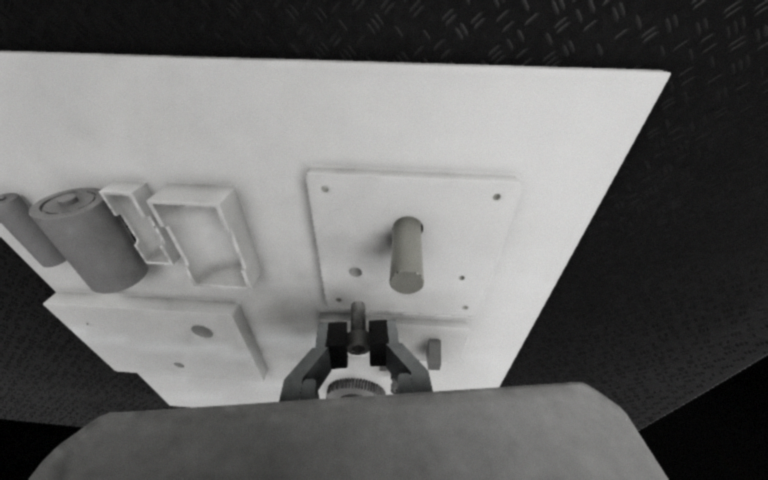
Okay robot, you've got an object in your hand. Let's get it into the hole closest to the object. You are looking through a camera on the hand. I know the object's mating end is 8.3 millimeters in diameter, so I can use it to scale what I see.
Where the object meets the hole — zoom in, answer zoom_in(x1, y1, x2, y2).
zoom_in(280, 250, 400, 370)
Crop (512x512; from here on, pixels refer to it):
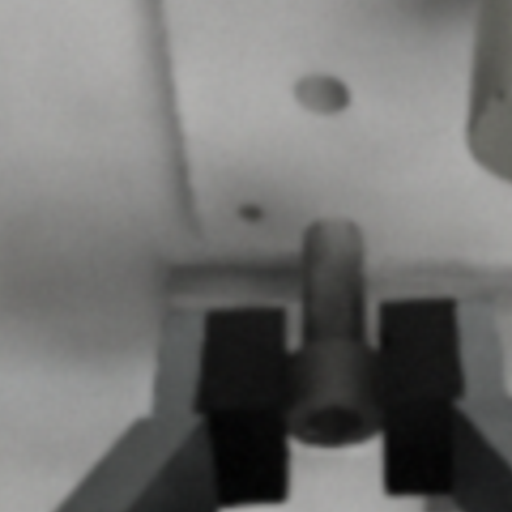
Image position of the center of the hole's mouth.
(321, 95)
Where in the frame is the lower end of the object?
(333, 235)
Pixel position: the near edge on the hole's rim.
(324, 76)
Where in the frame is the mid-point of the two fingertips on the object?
(333, 328)
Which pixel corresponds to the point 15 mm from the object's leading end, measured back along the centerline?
(334, 329)
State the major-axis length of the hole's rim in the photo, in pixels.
54
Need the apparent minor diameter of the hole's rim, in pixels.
38
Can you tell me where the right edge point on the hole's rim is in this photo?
(348, 100)
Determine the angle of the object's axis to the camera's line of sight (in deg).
53
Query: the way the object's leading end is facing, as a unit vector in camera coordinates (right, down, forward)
[-0.07, -0.66, 0.75]
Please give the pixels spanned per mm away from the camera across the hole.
4.6
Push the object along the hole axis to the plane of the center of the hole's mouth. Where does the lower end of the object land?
(354, 107)
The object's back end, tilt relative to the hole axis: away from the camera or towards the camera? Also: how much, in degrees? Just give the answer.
1° away
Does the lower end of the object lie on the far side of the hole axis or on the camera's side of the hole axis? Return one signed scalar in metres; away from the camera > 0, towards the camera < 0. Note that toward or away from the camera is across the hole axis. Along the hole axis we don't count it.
0.0013
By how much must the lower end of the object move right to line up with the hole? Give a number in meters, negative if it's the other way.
-0.0054
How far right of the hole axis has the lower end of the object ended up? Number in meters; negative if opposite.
0.0054
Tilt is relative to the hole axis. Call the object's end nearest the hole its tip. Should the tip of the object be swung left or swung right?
It should be swung right.
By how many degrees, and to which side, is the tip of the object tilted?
8° to the left
